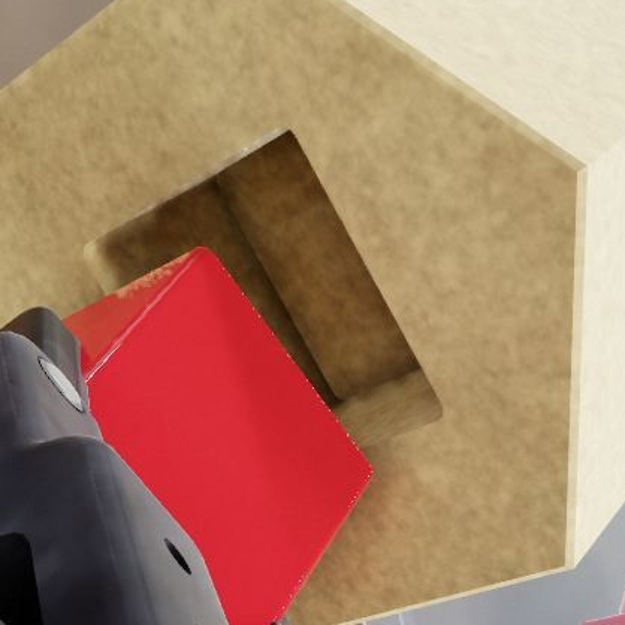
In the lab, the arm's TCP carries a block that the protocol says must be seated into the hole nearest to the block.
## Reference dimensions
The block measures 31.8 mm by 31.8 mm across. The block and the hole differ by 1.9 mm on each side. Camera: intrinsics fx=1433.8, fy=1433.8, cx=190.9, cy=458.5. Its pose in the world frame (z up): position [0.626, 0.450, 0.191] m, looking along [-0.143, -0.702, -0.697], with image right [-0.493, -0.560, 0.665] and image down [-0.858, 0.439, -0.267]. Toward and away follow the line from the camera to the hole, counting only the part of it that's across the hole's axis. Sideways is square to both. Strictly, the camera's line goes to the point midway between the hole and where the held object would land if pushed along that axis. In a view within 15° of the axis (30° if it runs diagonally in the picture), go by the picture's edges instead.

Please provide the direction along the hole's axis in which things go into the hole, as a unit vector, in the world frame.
[0.00, -1.00, 0.00]
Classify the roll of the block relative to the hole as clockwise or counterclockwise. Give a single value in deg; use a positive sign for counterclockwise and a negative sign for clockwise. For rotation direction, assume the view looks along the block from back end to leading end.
-0.4
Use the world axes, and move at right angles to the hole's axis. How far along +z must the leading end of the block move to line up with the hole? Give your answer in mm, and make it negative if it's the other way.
5.9
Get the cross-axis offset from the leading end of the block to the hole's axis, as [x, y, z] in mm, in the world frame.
[4.1, 0.0, 5.9]
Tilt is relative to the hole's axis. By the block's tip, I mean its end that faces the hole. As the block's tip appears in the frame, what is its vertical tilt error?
Tip tilted up
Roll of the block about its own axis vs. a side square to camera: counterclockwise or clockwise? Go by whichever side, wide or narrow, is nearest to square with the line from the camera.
Clockwise
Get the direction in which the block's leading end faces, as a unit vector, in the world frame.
[0.20, -0.98, 0.04]
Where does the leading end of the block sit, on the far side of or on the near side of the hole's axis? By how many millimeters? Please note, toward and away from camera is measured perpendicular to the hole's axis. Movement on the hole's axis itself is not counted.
Far side, 6.4 mm
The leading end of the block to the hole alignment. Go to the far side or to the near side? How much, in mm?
Near side, 6.4 mm
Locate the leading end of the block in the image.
x=197, y=401
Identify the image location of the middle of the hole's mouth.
x=252, y=327
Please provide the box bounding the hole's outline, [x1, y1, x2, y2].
[78, 121, 448, 499]
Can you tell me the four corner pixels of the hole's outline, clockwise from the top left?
x=78, y=248, x=287, y=121, x=448, y=416, x=223, y=499
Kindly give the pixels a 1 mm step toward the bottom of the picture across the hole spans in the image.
8.8
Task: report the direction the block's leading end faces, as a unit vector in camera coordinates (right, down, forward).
[0.48, -0.61, 0.63]
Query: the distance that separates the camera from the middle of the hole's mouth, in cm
16.4 cm
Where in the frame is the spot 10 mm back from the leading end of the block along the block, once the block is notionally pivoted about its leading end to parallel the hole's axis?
x=146, y=439
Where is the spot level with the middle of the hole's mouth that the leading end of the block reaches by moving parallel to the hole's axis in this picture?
x=234, y=374
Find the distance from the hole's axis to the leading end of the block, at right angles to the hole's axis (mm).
7.2 mm
